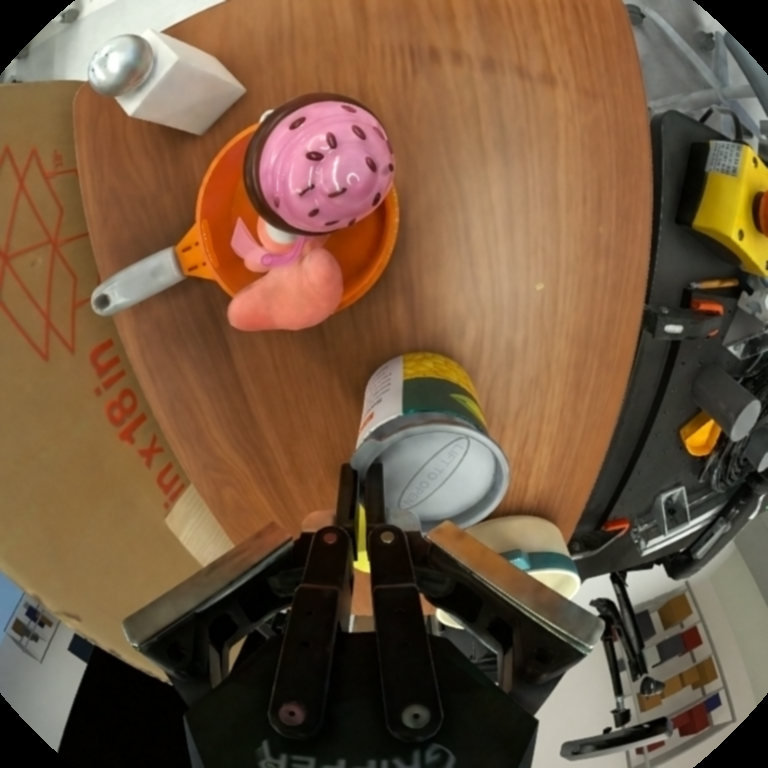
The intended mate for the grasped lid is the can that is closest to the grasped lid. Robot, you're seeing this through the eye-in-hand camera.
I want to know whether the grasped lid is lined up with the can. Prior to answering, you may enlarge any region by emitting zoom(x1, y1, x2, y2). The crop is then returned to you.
zoom(280, 340, 560, 620)
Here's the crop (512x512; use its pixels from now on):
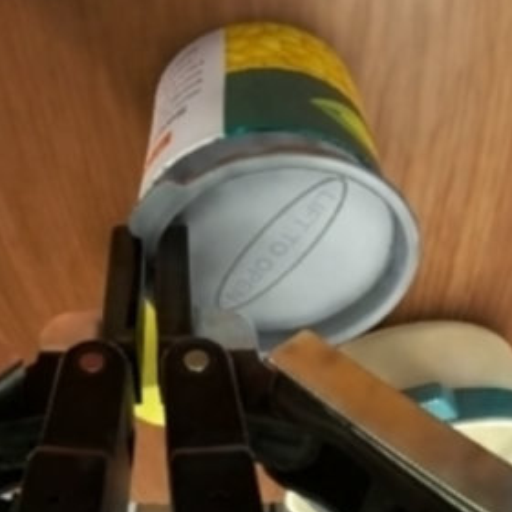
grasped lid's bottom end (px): [277, 247]
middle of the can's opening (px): [265, 231]
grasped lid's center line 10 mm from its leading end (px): [281, 275]
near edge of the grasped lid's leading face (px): [269, 141]
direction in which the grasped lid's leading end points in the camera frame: [0.04, -0.42, 0.91]
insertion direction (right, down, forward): [0.05, -0.51, 0.86]
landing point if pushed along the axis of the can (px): [276, 230]
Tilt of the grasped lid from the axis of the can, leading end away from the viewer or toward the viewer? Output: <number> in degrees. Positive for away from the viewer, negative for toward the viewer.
5.7
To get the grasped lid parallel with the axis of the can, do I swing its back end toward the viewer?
no
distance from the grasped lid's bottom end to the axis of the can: 2.7 mm
